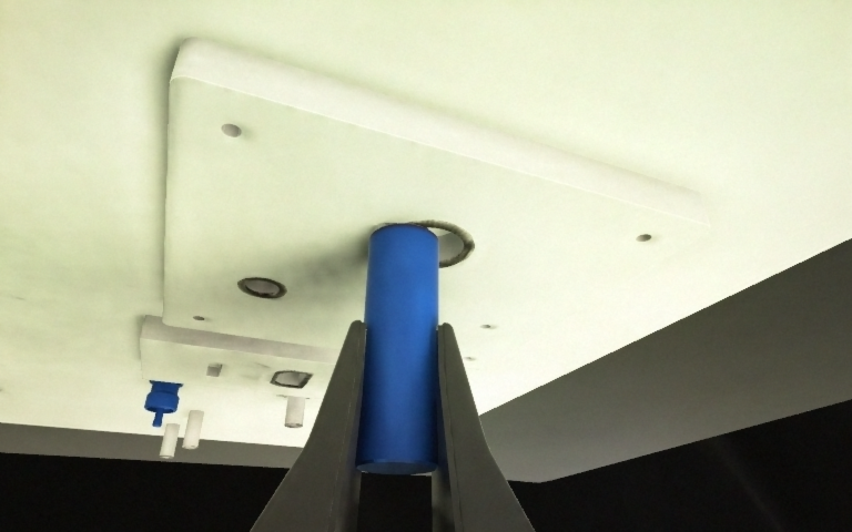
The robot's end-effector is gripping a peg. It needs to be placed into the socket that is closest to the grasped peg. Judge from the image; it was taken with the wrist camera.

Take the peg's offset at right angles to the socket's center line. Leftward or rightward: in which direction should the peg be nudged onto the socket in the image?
Rightward
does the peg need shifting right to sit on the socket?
yes
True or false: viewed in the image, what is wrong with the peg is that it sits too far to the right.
False
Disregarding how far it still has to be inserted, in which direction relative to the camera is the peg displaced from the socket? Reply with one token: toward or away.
toward
